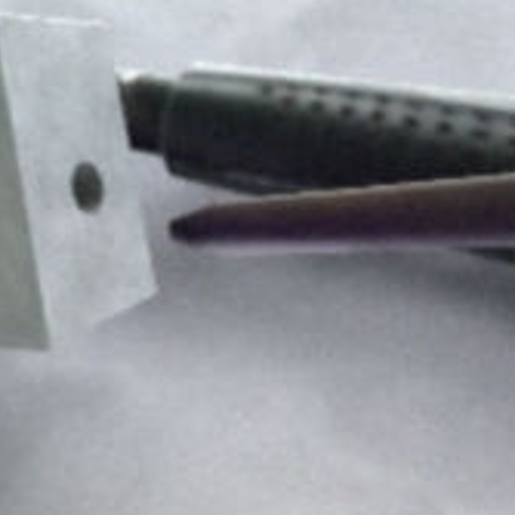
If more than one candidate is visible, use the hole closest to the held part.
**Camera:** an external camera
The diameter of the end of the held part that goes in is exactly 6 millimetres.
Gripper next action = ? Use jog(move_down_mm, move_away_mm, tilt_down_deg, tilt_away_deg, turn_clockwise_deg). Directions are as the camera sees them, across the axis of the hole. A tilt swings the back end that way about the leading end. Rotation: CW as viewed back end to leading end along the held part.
jog(-6.2, -4.1, 0, 0, 0)
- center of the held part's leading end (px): (175, 231)
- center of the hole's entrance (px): (88, 187)
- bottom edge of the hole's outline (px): (91, 215)
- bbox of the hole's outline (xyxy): [71, 161, 103, 214]
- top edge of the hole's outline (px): (84, 161)
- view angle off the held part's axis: 61 deg
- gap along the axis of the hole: 9 mm
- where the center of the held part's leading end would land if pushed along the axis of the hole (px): (112, 235)
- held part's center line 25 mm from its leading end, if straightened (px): (420, 214)
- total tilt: 0 deg
